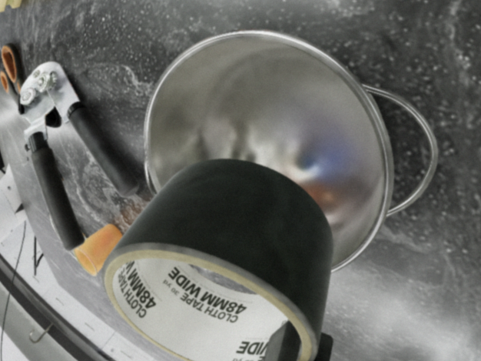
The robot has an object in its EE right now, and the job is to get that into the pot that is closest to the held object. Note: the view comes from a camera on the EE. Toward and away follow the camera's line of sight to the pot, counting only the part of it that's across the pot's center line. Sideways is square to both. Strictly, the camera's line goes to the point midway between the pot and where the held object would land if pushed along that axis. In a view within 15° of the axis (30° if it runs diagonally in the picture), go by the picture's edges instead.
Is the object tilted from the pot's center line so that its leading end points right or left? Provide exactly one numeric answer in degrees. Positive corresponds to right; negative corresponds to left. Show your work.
Leading end at [239, 242]
30 mm back along its center line: [217, 292]
If it were straight, that would be at [203, 285]
The difference has a component of 14.3 px right
At about 2.44 px/mm, that's 14.3 / 2.44 = 5.9 mm
Its rear end leans asin(5.9 / 30) = 11° that way, so its leading end points left
Answer: -11
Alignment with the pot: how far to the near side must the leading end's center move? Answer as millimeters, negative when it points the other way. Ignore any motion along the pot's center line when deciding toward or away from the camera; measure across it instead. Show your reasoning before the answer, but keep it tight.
Leading end at [239, 242], pot at [244, 174]
Gap along the axis ≈ 9.6 mm
Pushed straight in, it lands at [248, 231]
Its miss has a component of 37.1 px to the far side
Scale that way ≈ 1.62 px/mm
Offset = 37.1 / 1.62 = 22.9 mm
Answer: 22.9
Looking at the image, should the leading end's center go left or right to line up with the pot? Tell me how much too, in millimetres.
Left, 20.6 mm
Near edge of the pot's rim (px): [344, 78]
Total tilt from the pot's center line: 12°
